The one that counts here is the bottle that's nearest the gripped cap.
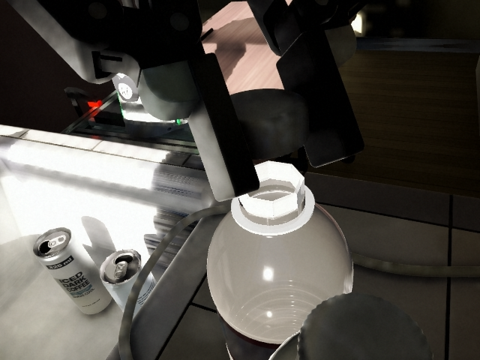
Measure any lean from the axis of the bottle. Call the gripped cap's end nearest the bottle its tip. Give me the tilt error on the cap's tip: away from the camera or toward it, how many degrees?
Toward the camera, 7°
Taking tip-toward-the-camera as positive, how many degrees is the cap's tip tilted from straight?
7 degrees
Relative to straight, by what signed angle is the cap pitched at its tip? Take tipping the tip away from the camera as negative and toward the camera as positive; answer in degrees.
+7°
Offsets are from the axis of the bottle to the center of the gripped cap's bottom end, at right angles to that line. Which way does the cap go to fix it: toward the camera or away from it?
Away from the camera, 5.8 mm.
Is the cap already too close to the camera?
Yes
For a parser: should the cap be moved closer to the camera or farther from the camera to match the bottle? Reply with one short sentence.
It should be moved farther from the camera.
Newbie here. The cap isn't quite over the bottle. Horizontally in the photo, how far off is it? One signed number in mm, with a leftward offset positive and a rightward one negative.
+1.4 mm
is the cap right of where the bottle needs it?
no
